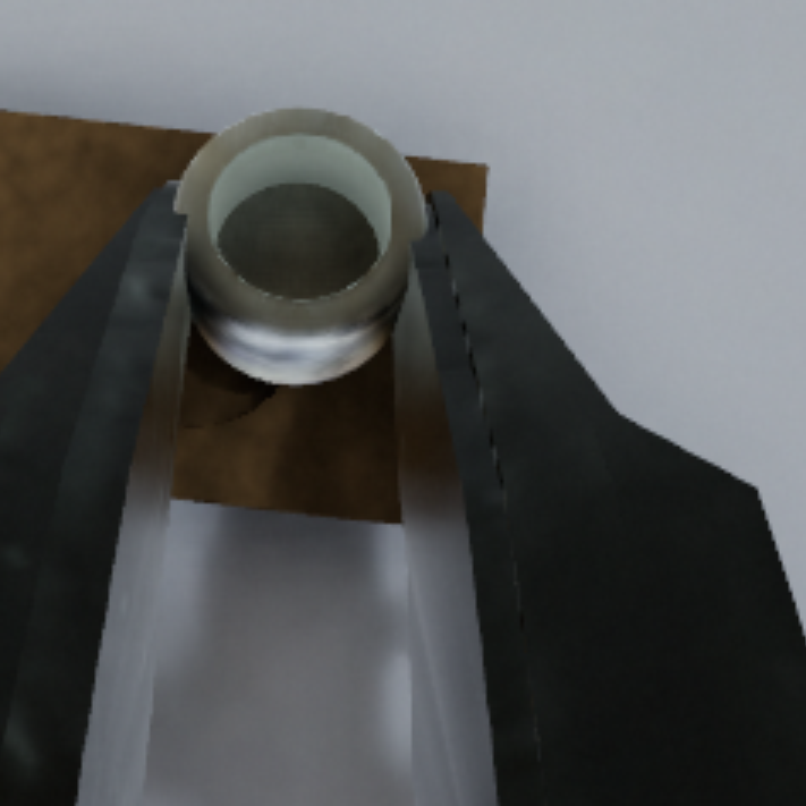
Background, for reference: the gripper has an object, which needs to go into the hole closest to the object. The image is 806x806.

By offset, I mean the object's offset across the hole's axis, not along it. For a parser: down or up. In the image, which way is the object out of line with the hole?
up

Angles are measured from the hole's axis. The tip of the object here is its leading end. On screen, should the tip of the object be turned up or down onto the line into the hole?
up

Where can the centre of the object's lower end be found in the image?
[294, 288]

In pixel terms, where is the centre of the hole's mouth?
[193, 315]

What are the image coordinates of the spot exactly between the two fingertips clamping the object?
[298, 208]

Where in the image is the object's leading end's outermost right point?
[402, 289]

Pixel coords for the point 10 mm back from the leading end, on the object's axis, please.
[299, 226]

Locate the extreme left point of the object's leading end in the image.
[187, 287]

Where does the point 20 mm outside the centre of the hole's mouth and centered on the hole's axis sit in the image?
[167, 293]

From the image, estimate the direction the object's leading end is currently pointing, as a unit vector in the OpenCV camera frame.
[-0.03, 0.44, 0.90]

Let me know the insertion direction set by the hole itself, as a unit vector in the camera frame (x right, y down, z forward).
[-0.01, 0.15, 0.99]

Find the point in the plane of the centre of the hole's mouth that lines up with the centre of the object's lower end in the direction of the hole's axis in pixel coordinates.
[294, 296]

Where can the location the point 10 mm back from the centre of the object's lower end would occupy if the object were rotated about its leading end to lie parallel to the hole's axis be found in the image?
[296, 274]
